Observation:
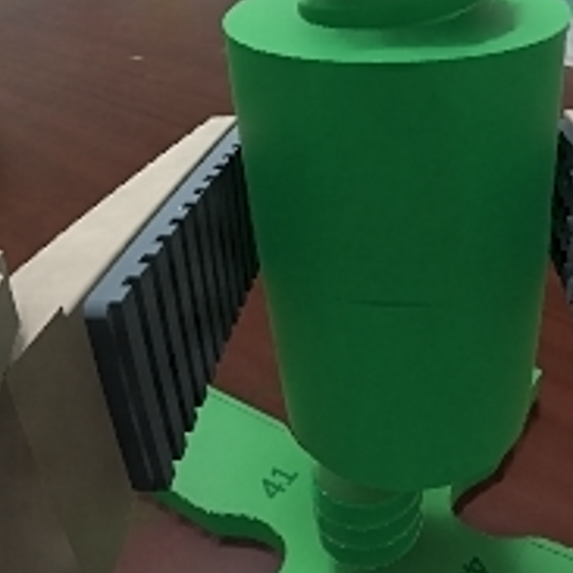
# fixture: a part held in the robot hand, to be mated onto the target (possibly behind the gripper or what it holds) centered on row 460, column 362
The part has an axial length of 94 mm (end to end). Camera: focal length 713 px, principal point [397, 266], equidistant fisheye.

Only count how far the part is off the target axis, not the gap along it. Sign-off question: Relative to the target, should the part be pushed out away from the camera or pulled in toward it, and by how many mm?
Out away from the camera, 2.7 mm
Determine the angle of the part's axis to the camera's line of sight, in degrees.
43
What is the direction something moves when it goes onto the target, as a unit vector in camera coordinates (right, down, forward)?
[0.01, 0.79, 0.62]
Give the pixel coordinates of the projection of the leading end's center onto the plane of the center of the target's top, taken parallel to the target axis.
[407, 469]
